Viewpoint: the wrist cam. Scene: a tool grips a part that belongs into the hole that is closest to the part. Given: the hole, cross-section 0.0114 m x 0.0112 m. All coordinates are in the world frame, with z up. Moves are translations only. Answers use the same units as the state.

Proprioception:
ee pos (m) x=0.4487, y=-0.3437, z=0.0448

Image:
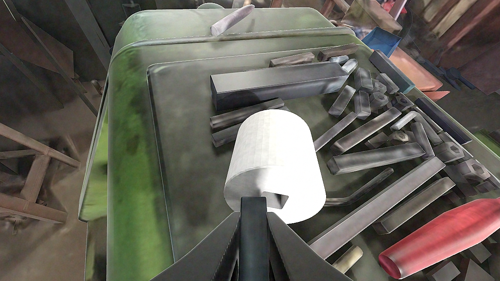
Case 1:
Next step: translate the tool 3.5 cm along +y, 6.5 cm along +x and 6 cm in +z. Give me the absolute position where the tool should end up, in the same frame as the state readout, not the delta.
x=0.5137, y=-0.3087, z=0.1048
